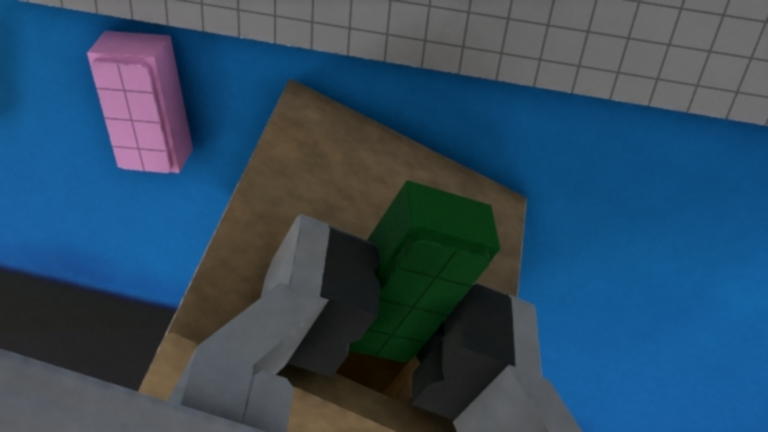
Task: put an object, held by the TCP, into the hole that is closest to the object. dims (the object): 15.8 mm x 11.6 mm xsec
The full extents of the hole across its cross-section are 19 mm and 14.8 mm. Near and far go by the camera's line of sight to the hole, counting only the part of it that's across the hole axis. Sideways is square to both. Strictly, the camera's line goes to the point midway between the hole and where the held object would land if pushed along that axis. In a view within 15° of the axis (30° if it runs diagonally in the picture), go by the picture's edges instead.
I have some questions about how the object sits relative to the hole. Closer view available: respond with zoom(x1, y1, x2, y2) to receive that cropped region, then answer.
zoom(250, 122, 560, 432)
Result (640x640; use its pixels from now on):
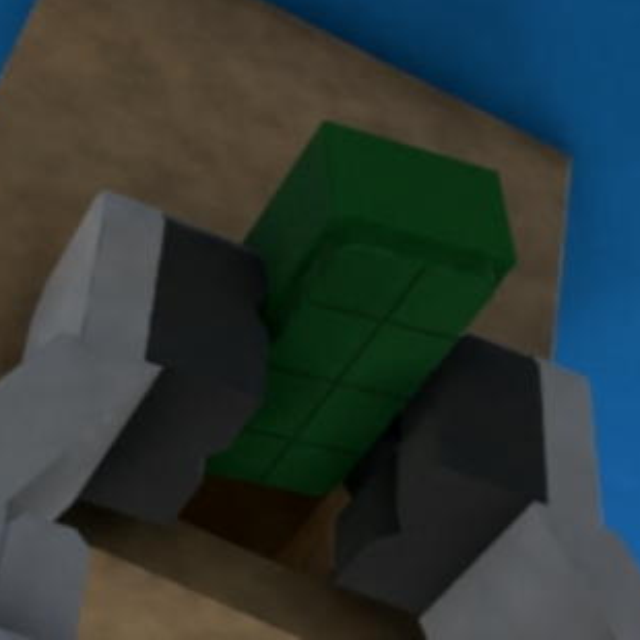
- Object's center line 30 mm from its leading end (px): x=412, y=214
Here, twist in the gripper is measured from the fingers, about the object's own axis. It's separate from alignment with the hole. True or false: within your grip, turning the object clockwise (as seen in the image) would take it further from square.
False
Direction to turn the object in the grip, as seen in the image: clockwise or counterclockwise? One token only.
clockwise
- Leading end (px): x=246, y=437
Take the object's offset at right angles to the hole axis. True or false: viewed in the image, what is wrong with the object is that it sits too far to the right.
False
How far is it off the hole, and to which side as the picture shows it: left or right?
2.4 mm to the left
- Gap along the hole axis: 3.0 mm
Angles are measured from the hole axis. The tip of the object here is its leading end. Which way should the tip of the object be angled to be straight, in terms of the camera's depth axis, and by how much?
Away from the camera, 2°
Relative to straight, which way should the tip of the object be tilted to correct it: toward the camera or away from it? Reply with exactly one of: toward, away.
away
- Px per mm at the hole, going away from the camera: 8.6
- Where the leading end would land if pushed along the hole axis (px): x=232, y=456
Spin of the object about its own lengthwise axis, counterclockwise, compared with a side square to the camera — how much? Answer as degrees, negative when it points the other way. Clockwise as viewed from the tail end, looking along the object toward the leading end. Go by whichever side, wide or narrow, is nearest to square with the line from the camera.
32
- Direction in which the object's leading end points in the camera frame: [-0.43, 0.65, 0.63]
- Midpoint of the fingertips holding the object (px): x=311, y=318
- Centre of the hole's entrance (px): x=251, y=478
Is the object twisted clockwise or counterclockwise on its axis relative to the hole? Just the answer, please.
Counterclockwise
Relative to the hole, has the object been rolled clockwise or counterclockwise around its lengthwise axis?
Counterclockwise
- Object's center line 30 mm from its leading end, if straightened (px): x=411, y=222
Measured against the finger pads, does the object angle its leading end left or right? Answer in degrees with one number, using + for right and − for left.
0
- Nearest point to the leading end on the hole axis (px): x=265, y=459
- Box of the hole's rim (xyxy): [133, 372, 358, 589]
